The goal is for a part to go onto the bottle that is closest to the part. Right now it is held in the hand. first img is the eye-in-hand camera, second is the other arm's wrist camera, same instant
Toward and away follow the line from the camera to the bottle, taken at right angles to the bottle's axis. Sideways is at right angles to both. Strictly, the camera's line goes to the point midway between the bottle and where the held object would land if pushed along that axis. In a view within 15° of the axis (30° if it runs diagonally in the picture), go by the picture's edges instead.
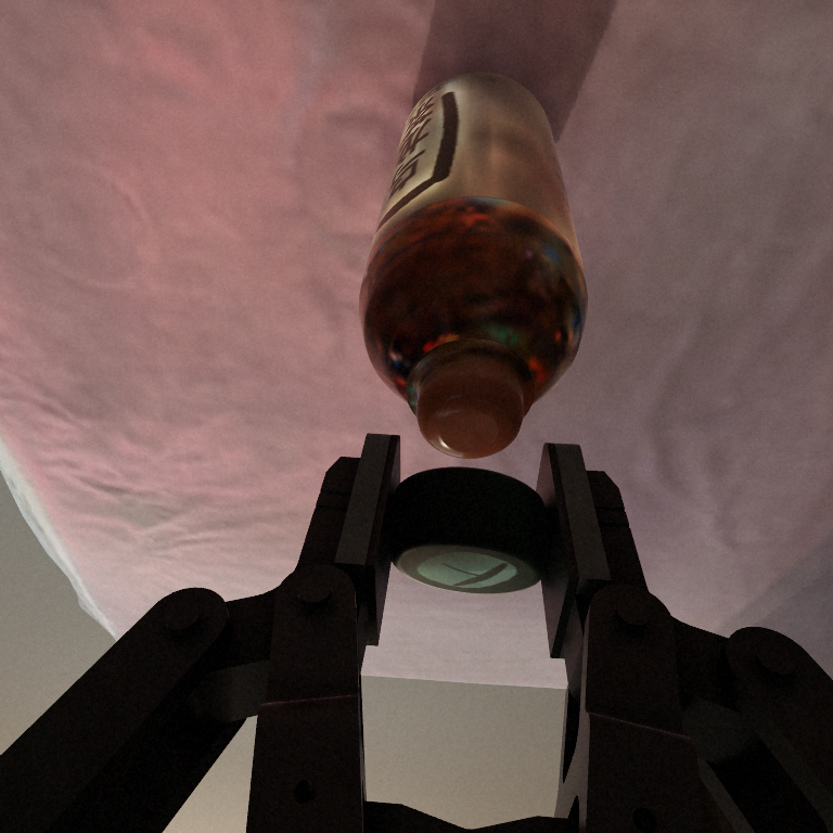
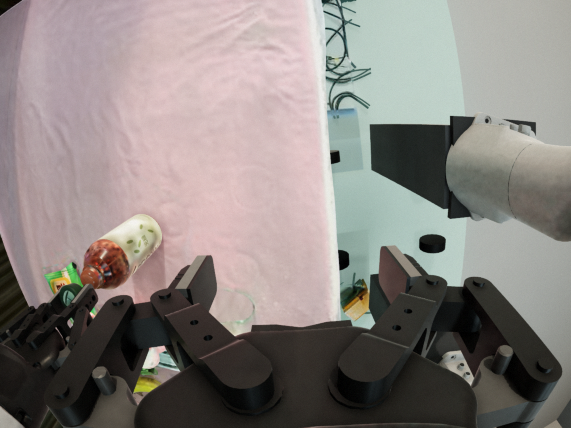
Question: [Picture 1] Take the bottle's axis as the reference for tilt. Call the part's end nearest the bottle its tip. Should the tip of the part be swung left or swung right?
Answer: It should be swung left.
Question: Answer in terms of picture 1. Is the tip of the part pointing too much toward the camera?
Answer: Yes
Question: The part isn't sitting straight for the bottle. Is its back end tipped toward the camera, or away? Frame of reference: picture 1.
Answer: Away
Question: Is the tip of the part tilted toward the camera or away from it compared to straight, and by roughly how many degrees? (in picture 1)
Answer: Toward the camera, 15°
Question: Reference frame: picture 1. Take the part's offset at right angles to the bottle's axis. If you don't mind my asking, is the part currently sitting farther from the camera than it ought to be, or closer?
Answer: closer
